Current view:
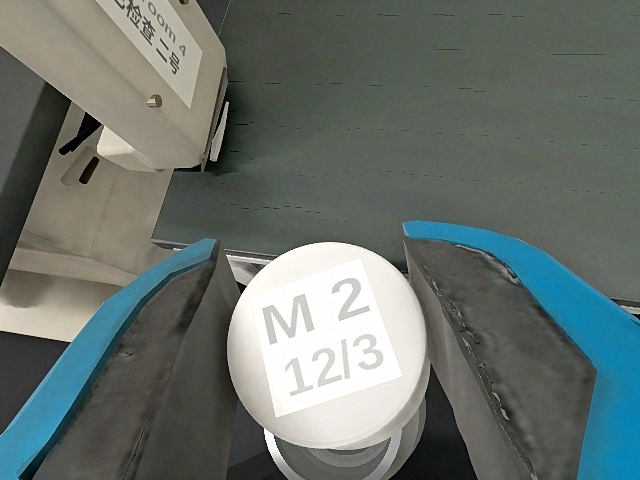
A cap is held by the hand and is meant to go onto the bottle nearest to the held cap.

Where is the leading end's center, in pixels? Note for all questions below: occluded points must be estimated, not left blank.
(344, 356)

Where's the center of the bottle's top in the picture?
(330, 417)

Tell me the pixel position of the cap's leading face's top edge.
(344, 278)

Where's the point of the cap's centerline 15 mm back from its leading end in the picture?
(332, 345)

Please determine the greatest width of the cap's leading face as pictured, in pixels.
171

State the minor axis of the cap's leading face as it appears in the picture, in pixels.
164

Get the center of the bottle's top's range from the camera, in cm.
11.2 cm

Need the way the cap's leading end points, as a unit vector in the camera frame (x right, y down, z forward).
[0.22, 0.42, 0.88]

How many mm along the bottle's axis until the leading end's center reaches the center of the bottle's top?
Hard to tell from nearly end-on: roughly 0 to 12 mm. A look from the side would help.

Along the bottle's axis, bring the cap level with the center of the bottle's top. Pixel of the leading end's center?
(346, 357)

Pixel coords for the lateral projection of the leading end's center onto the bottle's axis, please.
(327, 419)

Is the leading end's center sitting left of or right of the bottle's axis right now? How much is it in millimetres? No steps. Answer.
4 mm right

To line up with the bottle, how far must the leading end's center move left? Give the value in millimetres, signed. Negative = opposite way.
4

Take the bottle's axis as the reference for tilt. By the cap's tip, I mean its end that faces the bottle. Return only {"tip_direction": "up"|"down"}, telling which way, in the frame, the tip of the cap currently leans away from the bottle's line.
{"tip_direction": "down"}

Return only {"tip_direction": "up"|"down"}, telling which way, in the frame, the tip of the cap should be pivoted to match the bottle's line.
{"tip_direction": "up"}

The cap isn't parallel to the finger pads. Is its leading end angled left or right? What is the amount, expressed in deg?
1° right

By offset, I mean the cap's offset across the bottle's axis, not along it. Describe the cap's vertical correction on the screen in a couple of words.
Move it down

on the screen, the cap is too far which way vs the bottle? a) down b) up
b

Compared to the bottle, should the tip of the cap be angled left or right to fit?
Left.

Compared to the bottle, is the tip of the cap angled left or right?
Right.
